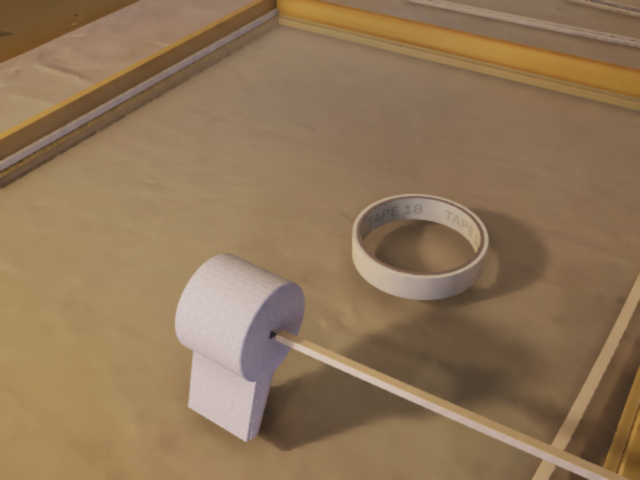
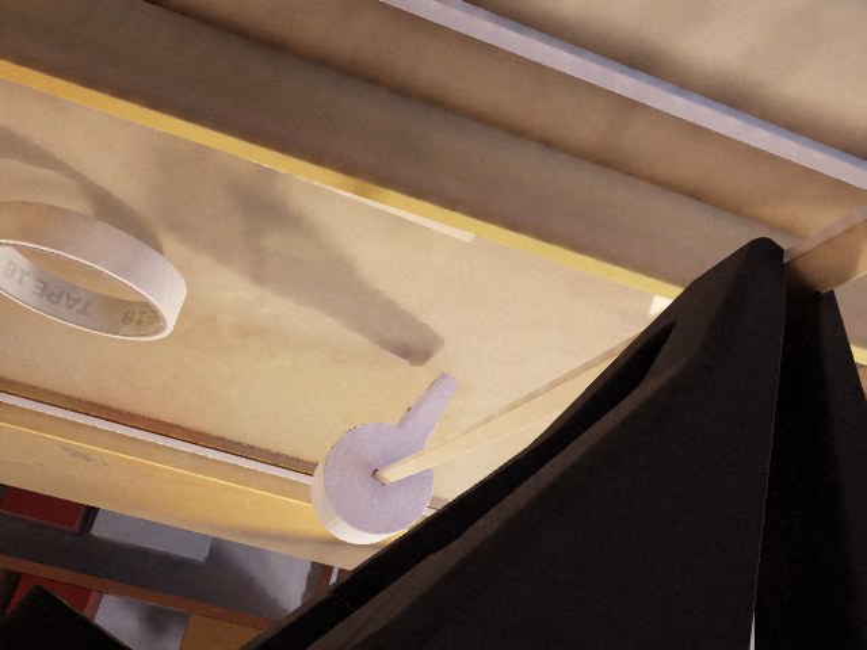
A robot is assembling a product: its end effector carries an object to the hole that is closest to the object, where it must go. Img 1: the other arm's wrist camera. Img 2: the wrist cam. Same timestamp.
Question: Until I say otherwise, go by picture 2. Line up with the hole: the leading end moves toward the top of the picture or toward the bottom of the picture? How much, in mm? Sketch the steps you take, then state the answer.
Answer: Leading end at [382, 477], hole at [380, 476]
Gap along the axis ≈ 3.1 mm
Pushed straight in, it lands at [380, 478]
Its miss has a component of 1.4 px toward the bottom of the picture
Scale that way ≈ 2.4 px/mm
Offset = 1.4 / 2.4 = 0.6 mm
Answer: 0.6 mm up

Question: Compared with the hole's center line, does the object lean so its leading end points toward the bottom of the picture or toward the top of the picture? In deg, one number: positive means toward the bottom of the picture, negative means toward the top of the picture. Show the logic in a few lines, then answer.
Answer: Leading end at [382, 477]
50 mm back along its center line: [410, 463]
If it were straight, that would be at [413, 452]
The difference has a component of 11.0 px toward the bottom of the picture
At about 2.8 px/mm, that's 11.0 / 2.8 = 3.9 mm
Its tail end leans asin(3.9 / 50) = 4° that way, so its leading end points toward the top of the picture
Answer: -4

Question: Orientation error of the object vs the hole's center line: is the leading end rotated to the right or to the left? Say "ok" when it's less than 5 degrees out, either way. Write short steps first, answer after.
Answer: Leading end at [382, 477]
50 mm back along its center line: [410, 463]
If it were straight, that would be at [413, 452]
The difference has a component of 3.2 px to the left
At about 2.73 px/mm, that's 3.2 / 2.73 = 1.2 mm
Its tail end leans asin(1.2 / 50) = 1° that way, so its leading end points to the right
Answer: ok

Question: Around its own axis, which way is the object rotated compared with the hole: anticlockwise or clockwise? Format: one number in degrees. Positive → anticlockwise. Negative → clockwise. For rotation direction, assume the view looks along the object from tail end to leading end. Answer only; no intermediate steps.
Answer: 1
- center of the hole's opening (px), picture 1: [274, 332]
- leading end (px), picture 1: [279, 335]
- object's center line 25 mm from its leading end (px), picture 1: [327, 355]
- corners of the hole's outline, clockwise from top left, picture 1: [270, 331], [280, 326], [278, 334], [268, 339]
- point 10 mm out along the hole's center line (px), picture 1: [293, 342]
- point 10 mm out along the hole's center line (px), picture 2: [385, 472]
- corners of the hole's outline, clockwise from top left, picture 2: [375, 467], [389, 478], [384, 486], [370, 475]
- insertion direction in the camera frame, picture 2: [-0.29, 0.36, 0.89]
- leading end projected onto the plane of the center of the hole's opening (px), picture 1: [274, 332]

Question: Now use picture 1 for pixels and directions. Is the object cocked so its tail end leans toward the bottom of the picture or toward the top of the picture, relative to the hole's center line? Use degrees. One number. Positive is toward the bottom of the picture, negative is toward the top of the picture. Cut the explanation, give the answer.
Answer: -3
